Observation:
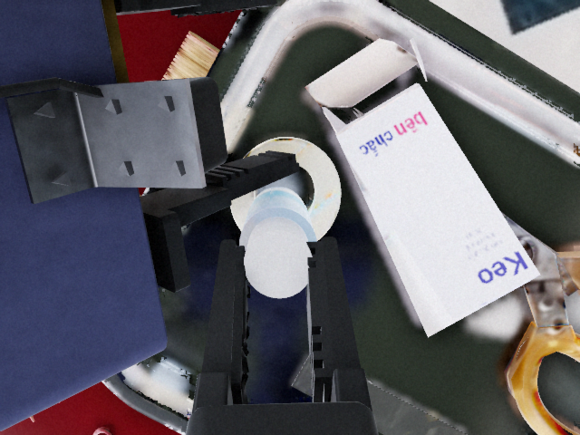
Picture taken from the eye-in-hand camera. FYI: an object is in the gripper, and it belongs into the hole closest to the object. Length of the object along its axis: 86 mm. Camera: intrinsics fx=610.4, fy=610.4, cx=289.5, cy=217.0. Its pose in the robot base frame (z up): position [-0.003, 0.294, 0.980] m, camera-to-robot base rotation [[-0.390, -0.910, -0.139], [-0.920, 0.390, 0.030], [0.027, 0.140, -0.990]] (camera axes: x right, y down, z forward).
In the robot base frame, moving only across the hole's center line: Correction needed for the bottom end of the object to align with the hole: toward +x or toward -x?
+x

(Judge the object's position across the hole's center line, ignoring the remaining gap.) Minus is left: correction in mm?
3 mm

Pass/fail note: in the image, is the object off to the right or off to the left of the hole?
Off to the left

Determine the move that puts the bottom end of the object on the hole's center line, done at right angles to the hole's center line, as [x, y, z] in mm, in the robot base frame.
[2.6, -4.5, 0.0]

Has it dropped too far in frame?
Yes

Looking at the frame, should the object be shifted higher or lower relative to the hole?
Higher

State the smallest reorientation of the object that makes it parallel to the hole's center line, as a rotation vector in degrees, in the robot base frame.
[1, 0, 0]

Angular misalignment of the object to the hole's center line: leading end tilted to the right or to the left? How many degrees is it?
right, 1 deg
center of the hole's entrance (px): x=285, y=195
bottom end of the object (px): x=278, y=214
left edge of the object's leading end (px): x=250, y=214
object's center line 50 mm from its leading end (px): x=278, y=237
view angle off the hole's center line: 6 deg

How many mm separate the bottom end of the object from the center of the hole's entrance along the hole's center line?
Hard to tell when looking along the axis: probably 6 to 33 mm. A side view would help.
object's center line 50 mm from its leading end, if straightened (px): x=279, y=237
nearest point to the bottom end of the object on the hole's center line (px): x=286, y=203
